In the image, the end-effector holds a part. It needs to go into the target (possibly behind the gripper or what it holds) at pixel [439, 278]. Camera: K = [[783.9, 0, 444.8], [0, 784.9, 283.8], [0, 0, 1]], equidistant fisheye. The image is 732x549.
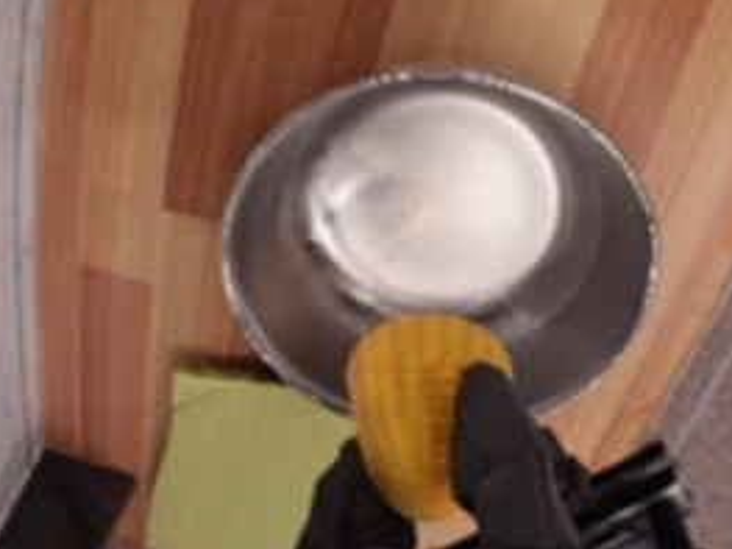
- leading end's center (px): (429, 380)
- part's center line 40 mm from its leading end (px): (429, 506)
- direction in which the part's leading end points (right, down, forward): [-0.02, -0.57, 0.82]
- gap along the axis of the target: 28 mm
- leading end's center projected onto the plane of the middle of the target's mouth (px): (431, 317)

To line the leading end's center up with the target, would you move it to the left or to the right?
right

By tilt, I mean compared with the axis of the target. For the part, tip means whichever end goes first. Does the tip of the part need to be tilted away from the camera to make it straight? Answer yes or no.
yes

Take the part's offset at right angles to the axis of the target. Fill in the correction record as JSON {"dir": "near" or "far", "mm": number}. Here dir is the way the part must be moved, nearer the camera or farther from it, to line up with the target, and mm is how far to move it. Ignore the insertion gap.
{"dir": "near", "mm": 12}

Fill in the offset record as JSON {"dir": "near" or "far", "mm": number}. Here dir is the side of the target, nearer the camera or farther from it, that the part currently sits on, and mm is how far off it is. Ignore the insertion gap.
{"dir": "far", "mm": 12}
